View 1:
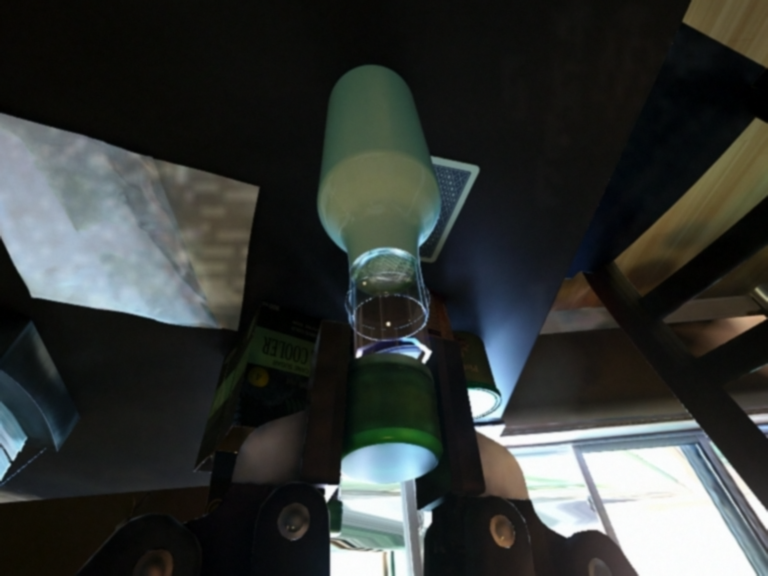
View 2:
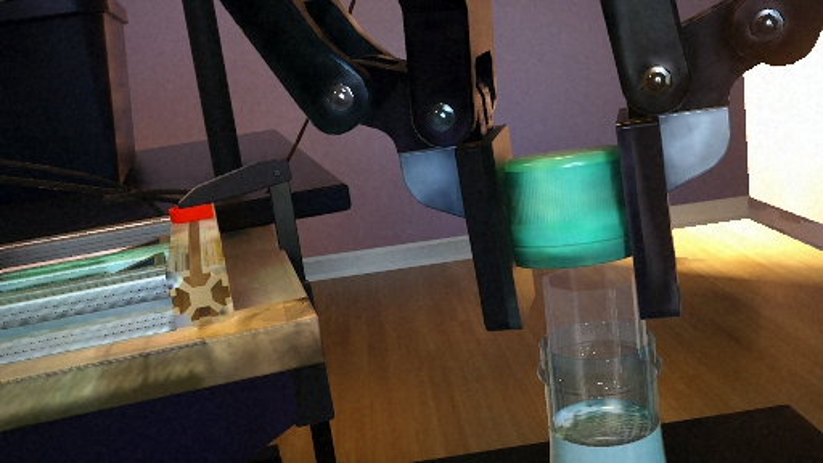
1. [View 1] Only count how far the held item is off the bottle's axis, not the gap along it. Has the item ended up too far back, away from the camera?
Yes
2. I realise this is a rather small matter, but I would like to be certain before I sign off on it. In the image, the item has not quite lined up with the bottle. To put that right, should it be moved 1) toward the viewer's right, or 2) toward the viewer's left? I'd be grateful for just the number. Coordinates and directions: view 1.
1
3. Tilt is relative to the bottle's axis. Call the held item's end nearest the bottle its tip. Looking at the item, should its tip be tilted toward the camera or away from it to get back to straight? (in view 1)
toward
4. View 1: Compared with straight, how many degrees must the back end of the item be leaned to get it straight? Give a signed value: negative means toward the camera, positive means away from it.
+6°
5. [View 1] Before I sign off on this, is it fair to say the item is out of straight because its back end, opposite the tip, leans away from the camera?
No
